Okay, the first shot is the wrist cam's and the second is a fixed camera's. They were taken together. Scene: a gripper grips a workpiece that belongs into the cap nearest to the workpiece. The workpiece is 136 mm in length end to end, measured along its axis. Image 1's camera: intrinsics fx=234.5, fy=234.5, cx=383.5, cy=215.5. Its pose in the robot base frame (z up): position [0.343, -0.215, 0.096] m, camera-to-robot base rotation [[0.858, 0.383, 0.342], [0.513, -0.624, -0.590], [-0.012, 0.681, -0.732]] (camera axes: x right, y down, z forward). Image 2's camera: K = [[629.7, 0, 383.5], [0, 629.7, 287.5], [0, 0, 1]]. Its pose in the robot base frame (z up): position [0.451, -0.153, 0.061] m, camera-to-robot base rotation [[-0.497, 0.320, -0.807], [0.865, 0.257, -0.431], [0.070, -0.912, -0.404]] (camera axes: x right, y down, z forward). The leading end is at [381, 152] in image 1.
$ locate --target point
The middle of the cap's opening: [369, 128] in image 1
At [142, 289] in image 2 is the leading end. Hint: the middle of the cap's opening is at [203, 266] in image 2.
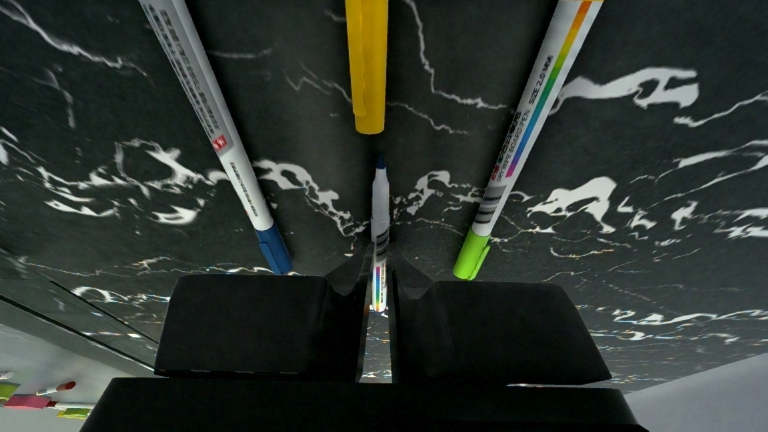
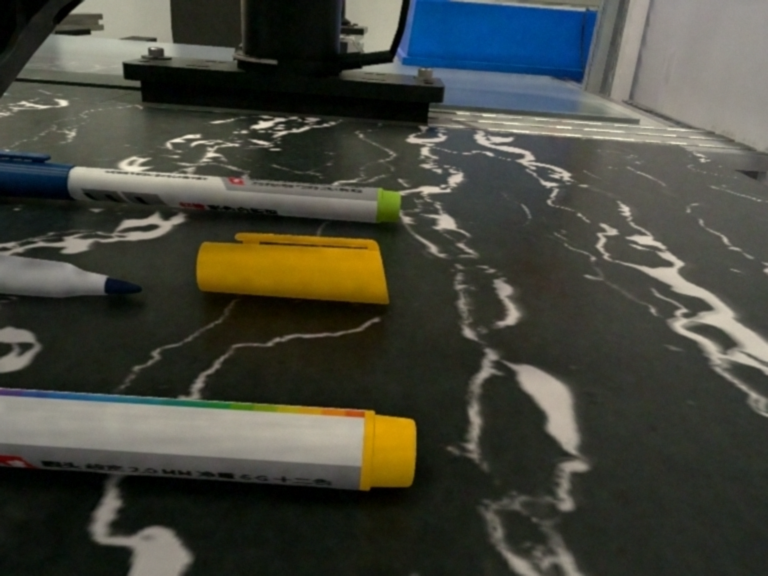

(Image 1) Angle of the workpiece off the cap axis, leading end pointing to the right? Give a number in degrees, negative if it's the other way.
0

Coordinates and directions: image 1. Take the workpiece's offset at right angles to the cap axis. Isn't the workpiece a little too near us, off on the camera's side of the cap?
No

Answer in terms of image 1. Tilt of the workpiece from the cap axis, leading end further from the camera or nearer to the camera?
further

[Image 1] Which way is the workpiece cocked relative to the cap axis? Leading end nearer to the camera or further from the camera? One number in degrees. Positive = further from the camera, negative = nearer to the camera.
3
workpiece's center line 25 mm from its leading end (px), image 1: [380, 198]
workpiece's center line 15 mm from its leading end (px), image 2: [72, 281]
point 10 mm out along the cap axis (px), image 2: [157, 263]
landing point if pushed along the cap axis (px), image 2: [198, 292]
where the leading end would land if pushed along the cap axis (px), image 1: [381, 124]

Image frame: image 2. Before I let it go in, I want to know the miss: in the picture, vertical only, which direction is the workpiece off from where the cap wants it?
Down

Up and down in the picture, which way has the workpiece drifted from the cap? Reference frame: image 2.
Down

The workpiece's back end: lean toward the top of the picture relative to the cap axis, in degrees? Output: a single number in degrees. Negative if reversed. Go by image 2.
3

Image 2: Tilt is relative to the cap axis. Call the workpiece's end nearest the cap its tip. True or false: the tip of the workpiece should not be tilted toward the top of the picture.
False
